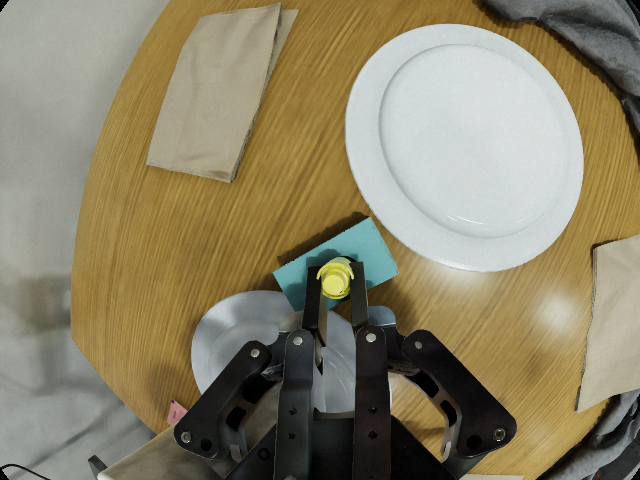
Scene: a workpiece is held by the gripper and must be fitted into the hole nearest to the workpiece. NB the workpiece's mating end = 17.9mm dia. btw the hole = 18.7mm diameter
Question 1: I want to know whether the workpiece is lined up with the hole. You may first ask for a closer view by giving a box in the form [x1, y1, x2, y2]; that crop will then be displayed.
[290, 220, 390, 320]
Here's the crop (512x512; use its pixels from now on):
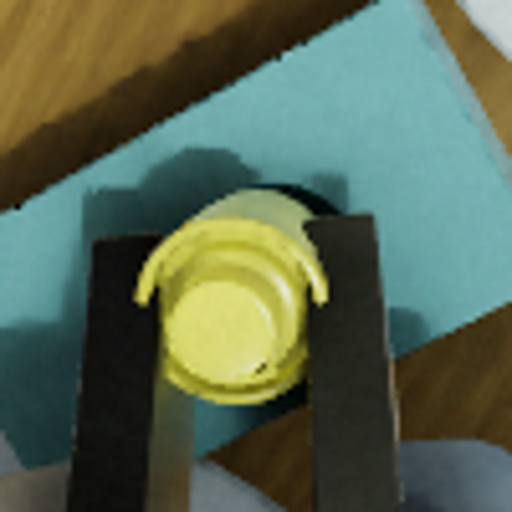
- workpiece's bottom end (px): (258, 258)
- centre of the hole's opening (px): (277, 267)
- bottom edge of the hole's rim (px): (276, 348)
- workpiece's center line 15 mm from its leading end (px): (240, 295)
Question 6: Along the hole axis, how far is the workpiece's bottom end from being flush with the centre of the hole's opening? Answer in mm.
Can't tell exactly from nearly end-on: roughly 0 to 12 mm. A side view would help.
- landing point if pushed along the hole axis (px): (263, 252)
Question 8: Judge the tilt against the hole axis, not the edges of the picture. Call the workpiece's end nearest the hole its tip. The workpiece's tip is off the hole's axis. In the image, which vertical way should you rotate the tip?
Down
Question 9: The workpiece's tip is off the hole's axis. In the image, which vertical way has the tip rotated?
Up
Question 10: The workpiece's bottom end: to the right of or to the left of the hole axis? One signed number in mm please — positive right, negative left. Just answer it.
-1.6
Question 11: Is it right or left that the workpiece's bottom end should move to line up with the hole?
right
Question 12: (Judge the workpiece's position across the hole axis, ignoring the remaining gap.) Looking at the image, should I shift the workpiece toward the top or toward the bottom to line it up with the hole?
Shift it toward the bottom of the image.
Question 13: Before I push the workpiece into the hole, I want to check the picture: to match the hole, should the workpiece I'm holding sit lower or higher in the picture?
lower
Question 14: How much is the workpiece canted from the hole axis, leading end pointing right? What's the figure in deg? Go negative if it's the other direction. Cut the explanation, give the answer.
-2.3
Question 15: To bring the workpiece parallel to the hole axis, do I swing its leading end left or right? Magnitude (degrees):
2.3 degrees right
